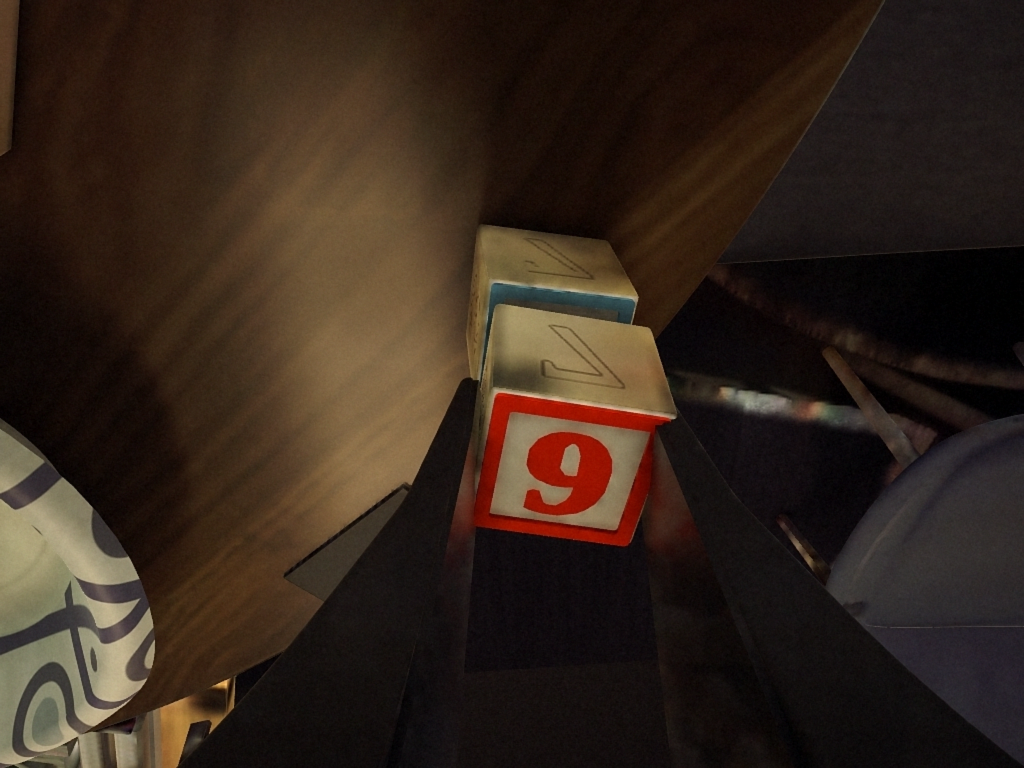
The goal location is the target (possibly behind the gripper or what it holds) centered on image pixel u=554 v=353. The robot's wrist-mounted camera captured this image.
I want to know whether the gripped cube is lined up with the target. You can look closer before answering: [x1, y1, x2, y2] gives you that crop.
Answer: [390, 270, 740, 620]
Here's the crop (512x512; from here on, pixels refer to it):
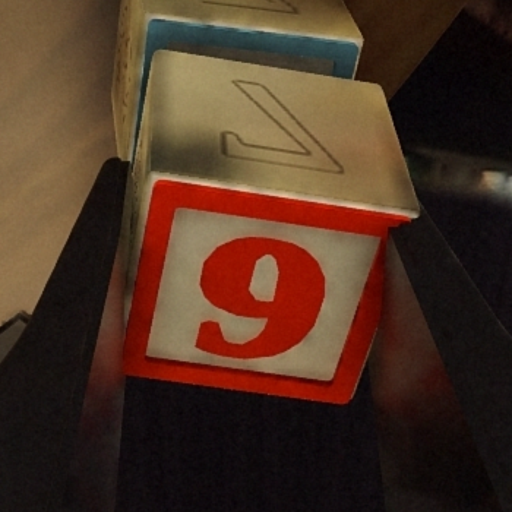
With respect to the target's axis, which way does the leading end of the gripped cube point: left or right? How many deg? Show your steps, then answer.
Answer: Leading end at [246, 159]
20 mm back along its center line: [251, 255]
If it were straight, that would be at [266, 254]
The difference has a component of 14.7 px left
At about 8.44 px/mm, that's 14.7 / 8.44 = 1.7 mm
Its rear end leans asin(1.7 / 20) = 5° that way, so its leading end points right
Answer: Right, 5°
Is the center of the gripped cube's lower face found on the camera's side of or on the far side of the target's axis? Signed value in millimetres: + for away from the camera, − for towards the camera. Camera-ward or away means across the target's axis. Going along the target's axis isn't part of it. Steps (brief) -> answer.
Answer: Leading end at [246, 159], target at [239, 122]
Gap along the axis ≈ 5.5 mm
Pushed straight on, it lands at [241, 137]
Its miss has a component of 15.4 px away from the camera
Scale that way ≈ 6.08 px/mm
Offset = 15.4 / 6.08 = 2.5 mm
Answer: 2.5
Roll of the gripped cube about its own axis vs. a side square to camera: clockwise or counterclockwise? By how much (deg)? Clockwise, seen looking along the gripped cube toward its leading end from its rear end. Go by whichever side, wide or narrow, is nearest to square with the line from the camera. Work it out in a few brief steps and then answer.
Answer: Across its leading end, its midline runs from [136, 143] to [354, 175]
Square to the camera, that would run from [136, 165] to [357, 153]
So it's rolled about 14° clockwise
Answer: Clockwise, 14°
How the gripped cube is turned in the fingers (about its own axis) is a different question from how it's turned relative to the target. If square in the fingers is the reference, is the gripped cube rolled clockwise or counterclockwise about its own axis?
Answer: Clockwise
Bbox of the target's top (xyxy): [122, 20, 366, 211]
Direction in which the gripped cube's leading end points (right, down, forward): [0.02, -0.57, 0.82]
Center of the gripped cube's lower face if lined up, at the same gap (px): [244, 144]
